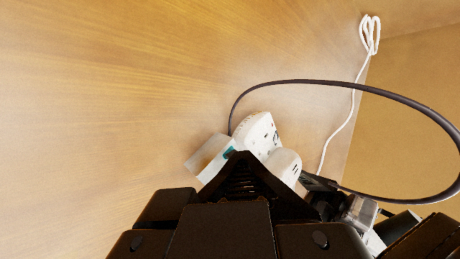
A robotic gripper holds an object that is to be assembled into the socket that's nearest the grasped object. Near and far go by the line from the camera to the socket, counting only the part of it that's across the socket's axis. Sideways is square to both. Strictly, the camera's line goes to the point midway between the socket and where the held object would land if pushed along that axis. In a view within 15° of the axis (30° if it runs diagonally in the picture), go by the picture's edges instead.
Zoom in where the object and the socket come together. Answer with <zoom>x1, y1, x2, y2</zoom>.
<zoom>170, 120, 270, 220</zoom>
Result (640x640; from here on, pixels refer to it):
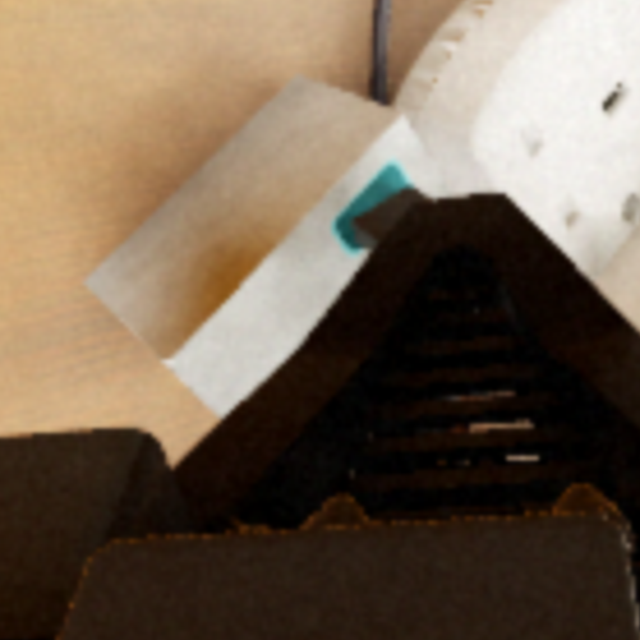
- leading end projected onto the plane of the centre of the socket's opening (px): (364, 203)
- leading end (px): (383, 213)
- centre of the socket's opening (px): (373, 207)
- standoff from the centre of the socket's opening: 5 mm
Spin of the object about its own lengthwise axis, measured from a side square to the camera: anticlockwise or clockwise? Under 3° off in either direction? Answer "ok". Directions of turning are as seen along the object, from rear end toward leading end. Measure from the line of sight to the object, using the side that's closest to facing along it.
clockwise
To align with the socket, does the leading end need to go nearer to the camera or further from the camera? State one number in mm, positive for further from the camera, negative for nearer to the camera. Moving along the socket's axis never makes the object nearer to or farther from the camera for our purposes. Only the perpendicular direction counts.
+2
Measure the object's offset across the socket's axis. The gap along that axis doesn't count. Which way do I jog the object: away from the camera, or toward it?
away
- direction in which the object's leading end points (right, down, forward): [-0.58, -0.27, 0.77]
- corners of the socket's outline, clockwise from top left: (392, 158), (413, 191), (354, 256), (331, 224)
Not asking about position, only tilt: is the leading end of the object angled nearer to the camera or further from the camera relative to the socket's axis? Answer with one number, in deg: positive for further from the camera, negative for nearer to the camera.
0
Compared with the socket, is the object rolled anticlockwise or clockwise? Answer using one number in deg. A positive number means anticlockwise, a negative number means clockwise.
-16
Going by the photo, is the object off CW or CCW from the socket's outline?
It's off 16° CW.
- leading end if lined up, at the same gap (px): (392, 216)
